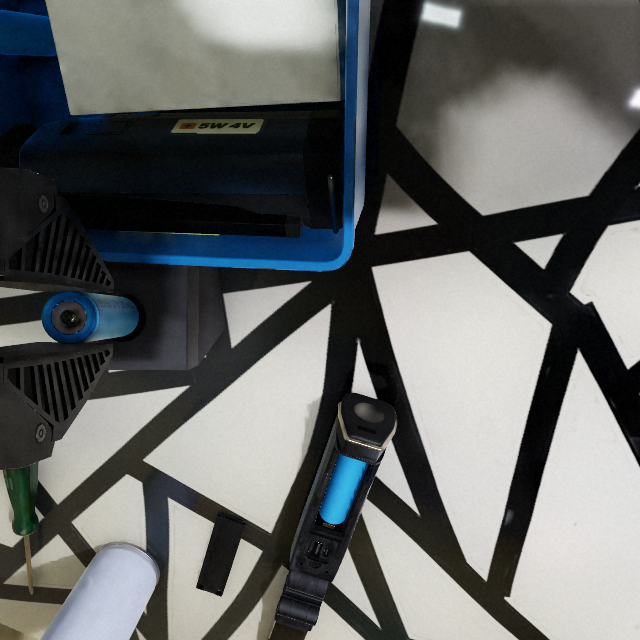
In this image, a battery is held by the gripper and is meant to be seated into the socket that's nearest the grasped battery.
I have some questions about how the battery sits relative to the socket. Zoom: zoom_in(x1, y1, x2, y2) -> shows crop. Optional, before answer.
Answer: zoom_in(20, 240, 180, 400)
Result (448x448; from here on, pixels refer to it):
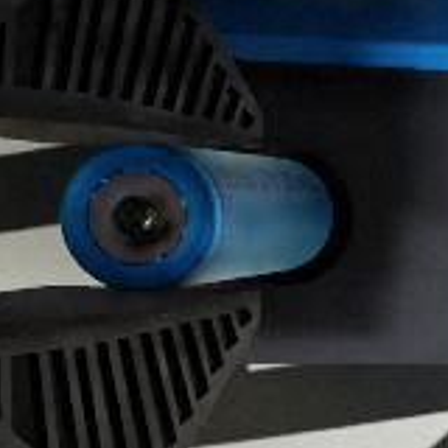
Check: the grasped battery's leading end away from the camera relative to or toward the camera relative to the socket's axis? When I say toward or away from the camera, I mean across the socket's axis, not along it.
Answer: toward
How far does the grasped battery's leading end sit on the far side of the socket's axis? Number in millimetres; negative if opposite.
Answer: -3.9
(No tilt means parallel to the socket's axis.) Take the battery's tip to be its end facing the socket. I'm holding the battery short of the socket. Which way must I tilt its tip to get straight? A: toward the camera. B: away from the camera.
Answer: A
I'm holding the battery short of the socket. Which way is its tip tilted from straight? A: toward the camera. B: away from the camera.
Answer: B
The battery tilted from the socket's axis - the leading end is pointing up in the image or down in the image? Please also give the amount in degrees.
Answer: up, 0.2°
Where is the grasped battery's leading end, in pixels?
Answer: (276, 214)
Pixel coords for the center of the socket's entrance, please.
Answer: (283, 217)
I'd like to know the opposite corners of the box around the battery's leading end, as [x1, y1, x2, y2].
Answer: [218, 158, 333, 270]
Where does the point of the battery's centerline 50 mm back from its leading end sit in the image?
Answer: (179, 216)
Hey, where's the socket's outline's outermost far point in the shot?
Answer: (214, 217)
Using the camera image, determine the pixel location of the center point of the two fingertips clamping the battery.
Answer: (151, 216)
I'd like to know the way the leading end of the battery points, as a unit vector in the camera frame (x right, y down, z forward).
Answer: [-0.10, -0.01, 0.99]
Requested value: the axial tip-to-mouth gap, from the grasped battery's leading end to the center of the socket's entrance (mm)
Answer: 15.6 mm
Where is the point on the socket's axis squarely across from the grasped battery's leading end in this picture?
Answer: (252, 217)
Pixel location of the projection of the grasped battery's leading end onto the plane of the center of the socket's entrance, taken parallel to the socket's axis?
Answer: (306, 214)
